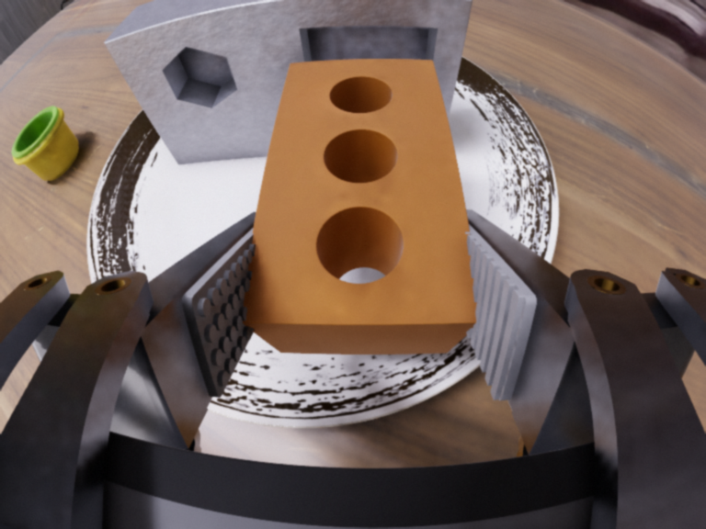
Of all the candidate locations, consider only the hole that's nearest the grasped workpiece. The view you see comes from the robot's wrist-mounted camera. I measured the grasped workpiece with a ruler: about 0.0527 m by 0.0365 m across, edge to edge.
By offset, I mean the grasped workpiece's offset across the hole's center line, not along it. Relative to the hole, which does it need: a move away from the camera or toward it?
toward
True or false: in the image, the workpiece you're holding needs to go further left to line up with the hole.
False
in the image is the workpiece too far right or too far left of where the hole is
too far left
